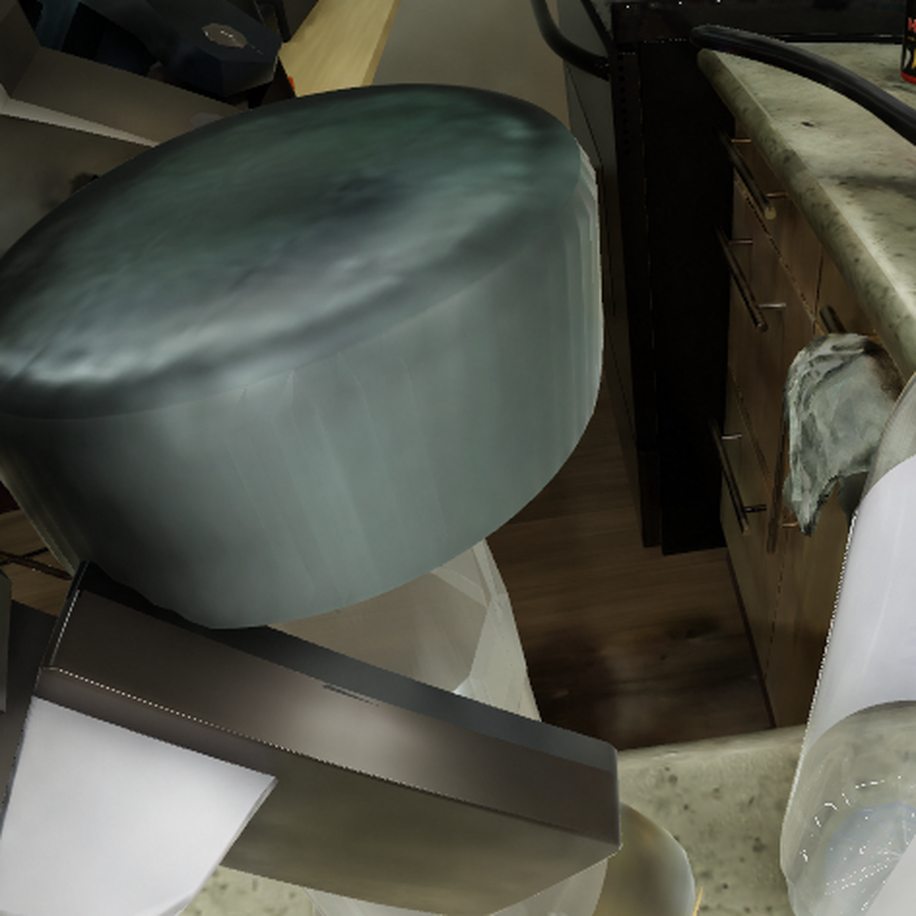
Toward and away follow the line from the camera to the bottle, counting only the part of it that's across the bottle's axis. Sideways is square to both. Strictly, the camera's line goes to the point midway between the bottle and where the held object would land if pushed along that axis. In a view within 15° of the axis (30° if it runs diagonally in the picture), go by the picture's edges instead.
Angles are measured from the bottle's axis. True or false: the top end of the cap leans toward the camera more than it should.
True

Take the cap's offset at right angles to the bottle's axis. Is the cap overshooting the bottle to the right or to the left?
right

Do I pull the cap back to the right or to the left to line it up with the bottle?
left

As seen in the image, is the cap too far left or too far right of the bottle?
Too far right
